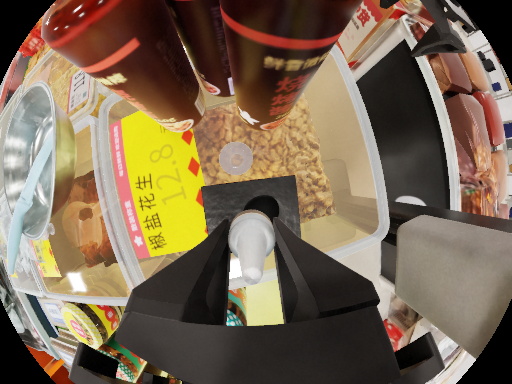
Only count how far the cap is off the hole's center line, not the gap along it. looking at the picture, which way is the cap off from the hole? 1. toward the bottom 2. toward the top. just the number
1
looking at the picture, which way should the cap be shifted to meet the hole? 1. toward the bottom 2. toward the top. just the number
2
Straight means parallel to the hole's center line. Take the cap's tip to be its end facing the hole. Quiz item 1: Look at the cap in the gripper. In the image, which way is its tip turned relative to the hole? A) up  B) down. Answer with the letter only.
A
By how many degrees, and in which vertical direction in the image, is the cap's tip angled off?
4° up
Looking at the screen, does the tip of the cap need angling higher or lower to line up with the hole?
Lower
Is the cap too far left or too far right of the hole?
left
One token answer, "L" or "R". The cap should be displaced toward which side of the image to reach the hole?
R
